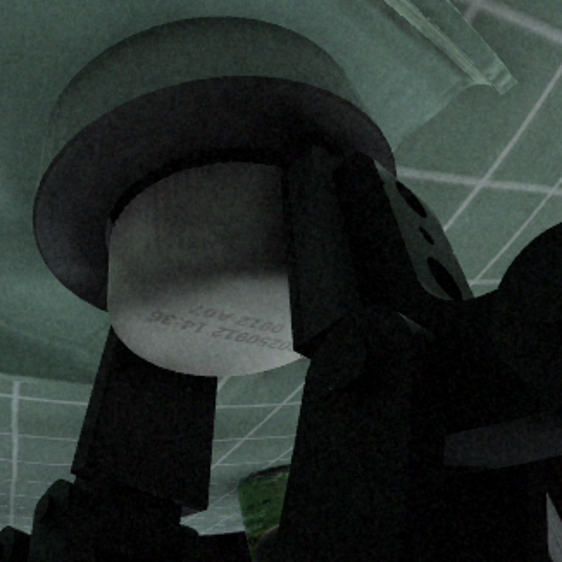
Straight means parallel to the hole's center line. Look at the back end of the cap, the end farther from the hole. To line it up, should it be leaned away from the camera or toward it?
Away
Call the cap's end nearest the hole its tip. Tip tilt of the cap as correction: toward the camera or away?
As correction, the tip should be tilted 3° toward the camera.
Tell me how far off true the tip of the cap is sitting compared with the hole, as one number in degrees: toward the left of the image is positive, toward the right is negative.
-3°
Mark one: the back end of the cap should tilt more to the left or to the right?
right
